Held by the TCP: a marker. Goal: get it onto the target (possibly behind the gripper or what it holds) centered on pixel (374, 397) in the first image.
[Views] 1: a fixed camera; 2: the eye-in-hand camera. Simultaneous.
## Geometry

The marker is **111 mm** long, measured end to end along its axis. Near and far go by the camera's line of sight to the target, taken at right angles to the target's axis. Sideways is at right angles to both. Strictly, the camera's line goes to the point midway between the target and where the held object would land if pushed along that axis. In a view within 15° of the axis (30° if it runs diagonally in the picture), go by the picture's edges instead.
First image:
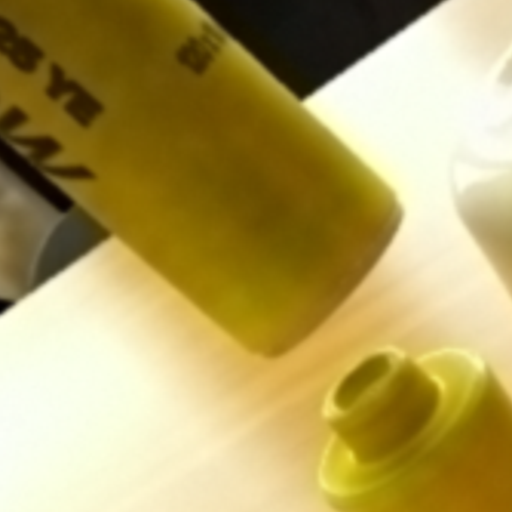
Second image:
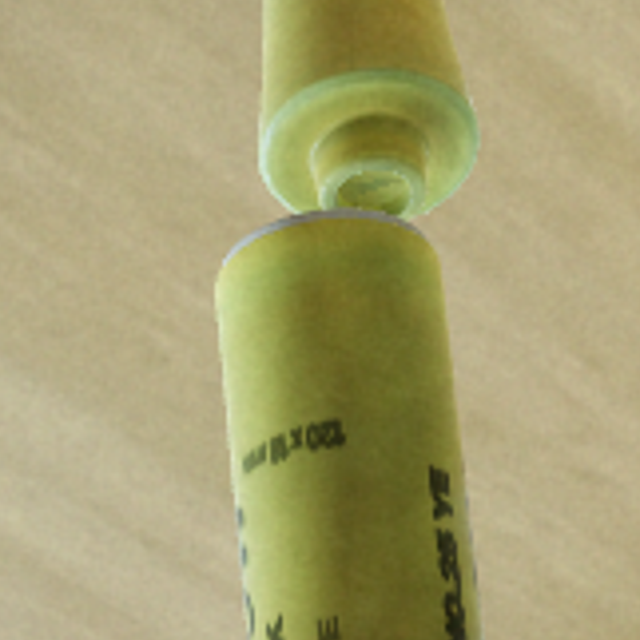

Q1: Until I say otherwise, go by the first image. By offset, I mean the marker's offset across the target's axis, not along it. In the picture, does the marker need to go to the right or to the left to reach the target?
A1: It needs to go to the left.

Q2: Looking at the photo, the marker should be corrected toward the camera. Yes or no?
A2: Yes

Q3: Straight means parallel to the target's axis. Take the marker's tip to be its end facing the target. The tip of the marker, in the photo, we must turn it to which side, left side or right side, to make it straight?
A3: left

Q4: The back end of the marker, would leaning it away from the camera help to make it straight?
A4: No

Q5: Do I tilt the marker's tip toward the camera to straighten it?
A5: No.

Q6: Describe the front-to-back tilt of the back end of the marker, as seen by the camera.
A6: Leaning away from the camera
